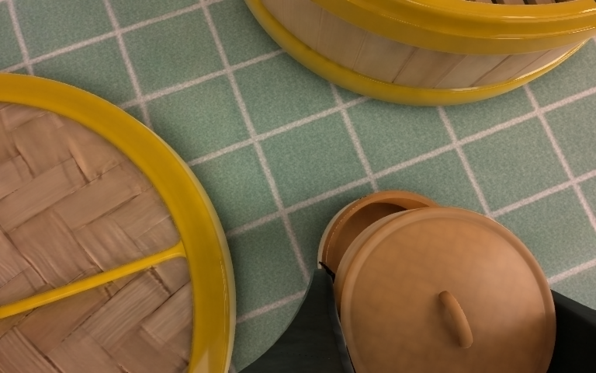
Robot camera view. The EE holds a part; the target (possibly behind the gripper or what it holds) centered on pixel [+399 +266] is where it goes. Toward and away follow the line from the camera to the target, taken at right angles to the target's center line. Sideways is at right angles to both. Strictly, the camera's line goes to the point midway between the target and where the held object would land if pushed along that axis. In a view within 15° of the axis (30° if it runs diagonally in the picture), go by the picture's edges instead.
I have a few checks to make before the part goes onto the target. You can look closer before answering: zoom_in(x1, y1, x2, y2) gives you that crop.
zoom_in(230, 43, 560, 373)
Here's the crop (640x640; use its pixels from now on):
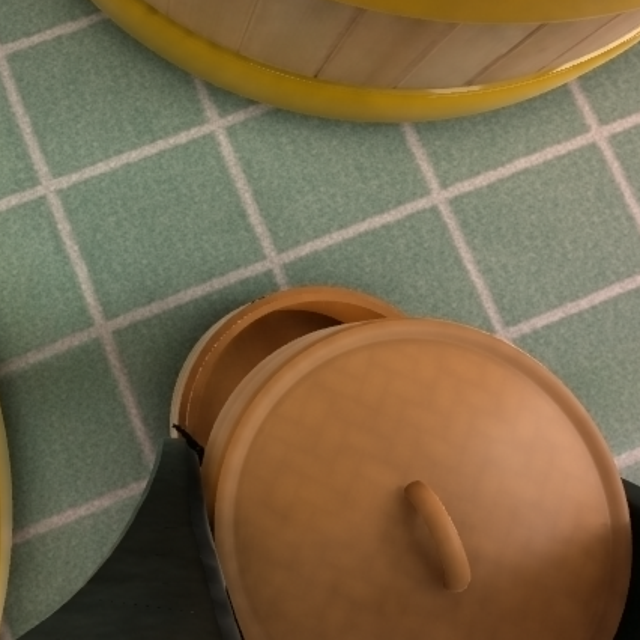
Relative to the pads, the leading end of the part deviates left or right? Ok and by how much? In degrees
0 degrees
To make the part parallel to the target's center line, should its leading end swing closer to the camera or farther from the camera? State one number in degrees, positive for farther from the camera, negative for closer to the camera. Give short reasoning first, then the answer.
If it were straight, the part would be seen about 24° from end-on
It's seen about 23° from end-on
Its rear end leans 24 - 23 = 1° closer to the camera, so its leading end points farther from the camera
So: -1
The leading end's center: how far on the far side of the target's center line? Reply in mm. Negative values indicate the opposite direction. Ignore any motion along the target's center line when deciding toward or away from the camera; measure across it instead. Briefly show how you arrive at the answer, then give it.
Leading end at (376, 501), target at (328, 433)
Gap along the axis ≈ 19.3 mm
Pushed straight on, it lands at (338, 480)
Its miss has a component of 26.4 px farther from the camera
Scale that way ≈ 4.97 px/mm
Offset = 26.4 / 4.97 = 5.3 mm
So: 5.3
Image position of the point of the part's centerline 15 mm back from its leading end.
(414, 523)
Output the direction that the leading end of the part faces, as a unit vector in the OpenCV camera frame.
[0.00, 0.12, 0.99]
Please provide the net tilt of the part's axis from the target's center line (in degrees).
1
